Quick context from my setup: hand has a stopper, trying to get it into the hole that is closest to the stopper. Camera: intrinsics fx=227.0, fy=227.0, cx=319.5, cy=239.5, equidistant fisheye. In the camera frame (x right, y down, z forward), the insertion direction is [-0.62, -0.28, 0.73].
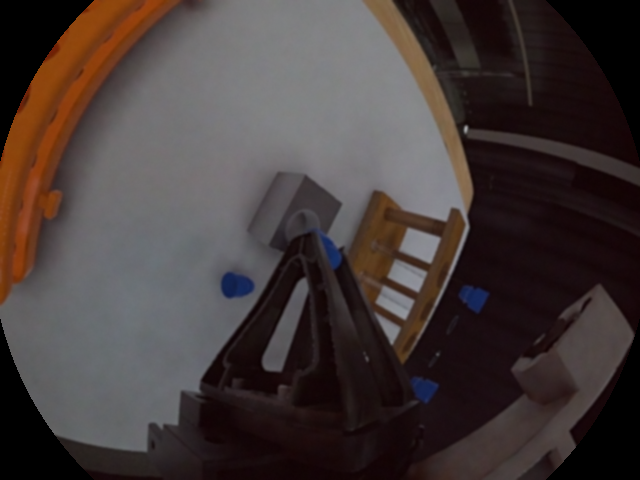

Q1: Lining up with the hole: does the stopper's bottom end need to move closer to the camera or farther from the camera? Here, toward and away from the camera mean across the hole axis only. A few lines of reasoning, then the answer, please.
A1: Leading end at x=311, y=243, hole at x=303, y=230
Gap along the axis ≈ 14.3 mm
Pushed straight in, it lands at x=295, y=236
Its miss has a component of 4.2 px closer to the camera
Scale that way ≈ 1.44 px/mm
Offset = 4.2 / 1.44 = 2.9 mm
Final answer: farther
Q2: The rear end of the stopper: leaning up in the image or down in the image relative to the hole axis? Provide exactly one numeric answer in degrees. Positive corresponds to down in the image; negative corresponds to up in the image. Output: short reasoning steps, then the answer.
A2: Leading end at x=311, y=243
20 mm back along its center line: x=334, y=262
If it were straight, that would be at x=338, y=257
The difference has a component of 6.4 px down in the image
At about 2.29 px/mm, that's 6.4 / 2.29 = 2.8 mm
Its rear end leans asin(2.8 / 20) = 8° that way, so its leading end points up in the image
Final answer: +8
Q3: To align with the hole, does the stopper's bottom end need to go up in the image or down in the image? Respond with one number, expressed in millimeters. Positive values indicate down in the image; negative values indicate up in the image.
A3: -4.7
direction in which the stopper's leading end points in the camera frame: [-0.54, -0.40, 0.74]
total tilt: 8°
